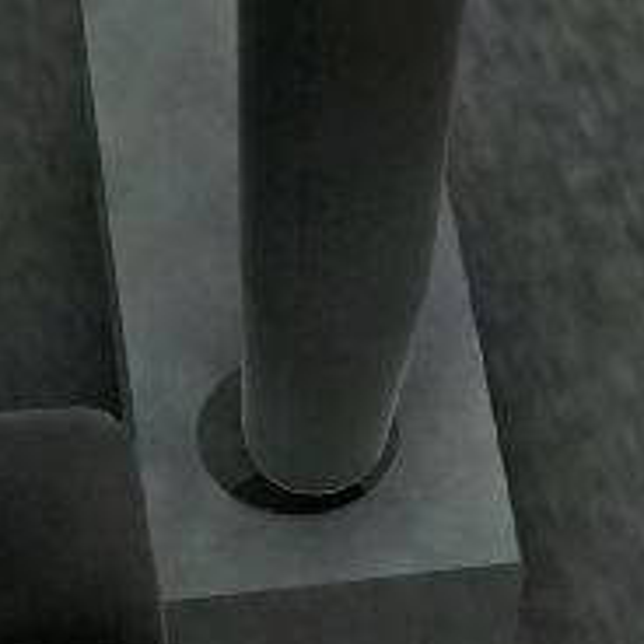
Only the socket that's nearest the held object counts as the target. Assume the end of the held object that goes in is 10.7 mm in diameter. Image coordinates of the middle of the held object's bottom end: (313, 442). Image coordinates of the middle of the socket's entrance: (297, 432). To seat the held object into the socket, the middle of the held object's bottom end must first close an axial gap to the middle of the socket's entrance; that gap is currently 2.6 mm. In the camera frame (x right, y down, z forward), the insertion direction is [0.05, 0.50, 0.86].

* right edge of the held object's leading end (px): (383, 444)
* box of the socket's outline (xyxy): [196, 352, 398, 515]
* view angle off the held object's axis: 28 degrees
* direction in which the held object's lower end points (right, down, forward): [0.01, 0.41, 0.91]
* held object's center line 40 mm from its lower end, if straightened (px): (319, 34)
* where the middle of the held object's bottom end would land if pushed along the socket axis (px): (313, 463)
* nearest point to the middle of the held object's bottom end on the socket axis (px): (297, 410)

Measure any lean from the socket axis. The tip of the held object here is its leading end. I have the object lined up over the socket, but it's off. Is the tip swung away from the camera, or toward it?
Away from the camera.

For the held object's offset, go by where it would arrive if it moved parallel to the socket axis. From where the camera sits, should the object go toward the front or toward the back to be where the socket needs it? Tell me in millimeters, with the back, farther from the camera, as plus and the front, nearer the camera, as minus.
+2 mm

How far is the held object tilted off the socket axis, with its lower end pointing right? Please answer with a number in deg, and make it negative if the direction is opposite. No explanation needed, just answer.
-3

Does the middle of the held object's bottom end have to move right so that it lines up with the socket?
no

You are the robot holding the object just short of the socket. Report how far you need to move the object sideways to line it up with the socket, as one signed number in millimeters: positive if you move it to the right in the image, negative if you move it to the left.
-1 mm
